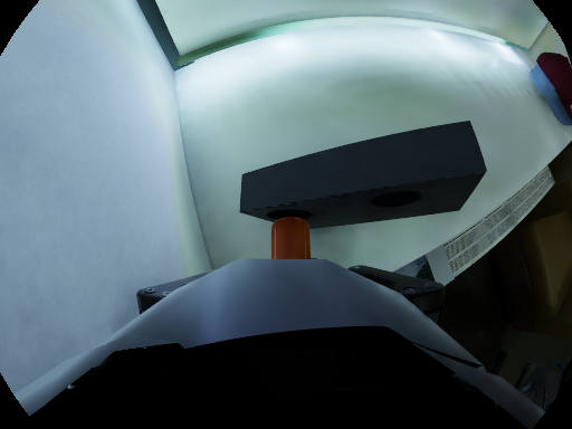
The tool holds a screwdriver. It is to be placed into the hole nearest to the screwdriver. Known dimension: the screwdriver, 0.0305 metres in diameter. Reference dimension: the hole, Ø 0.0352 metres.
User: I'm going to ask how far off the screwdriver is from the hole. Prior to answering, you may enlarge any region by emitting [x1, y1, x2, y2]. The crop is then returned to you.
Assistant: [240, 170, 360, 290]
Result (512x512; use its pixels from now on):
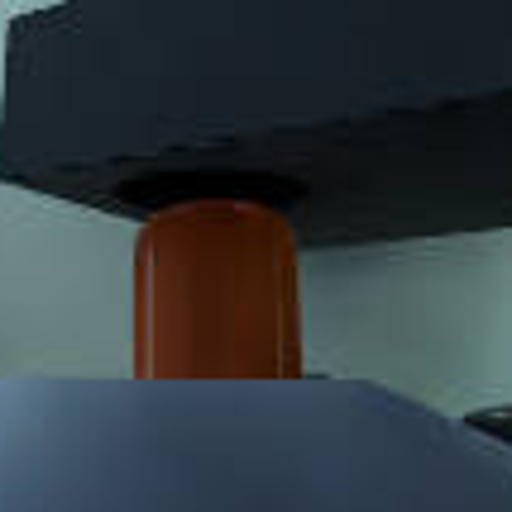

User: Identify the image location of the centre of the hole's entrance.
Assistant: (212, 193)

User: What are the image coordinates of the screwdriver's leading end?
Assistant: (214, 223)

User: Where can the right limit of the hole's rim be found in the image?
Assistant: (310, 193)

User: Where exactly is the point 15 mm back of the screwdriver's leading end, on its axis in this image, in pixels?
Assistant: (215, 298)

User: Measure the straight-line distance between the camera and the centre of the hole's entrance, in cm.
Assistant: 17.2 cm

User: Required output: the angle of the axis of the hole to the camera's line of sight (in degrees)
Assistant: 76.8

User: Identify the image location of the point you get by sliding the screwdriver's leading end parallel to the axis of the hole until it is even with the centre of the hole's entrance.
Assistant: (214, 206)

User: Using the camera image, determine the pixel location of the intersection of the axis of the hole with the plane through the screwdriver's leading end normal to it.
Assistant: (212, 211)

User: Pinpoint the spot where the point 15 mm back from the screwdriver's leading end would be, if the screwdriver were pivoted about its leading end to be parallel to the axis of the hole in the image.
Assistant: (214, 302)

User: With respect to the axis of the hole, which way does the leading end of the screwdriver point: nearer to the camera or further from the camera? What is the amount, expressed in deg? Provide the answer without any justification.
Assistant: 11.2° further

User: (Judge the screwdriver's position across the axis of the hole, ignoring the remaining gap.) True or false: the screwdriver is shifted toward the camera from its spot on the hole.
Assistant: False

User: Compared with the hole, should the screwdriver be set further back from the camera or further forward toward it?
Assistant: Further forward
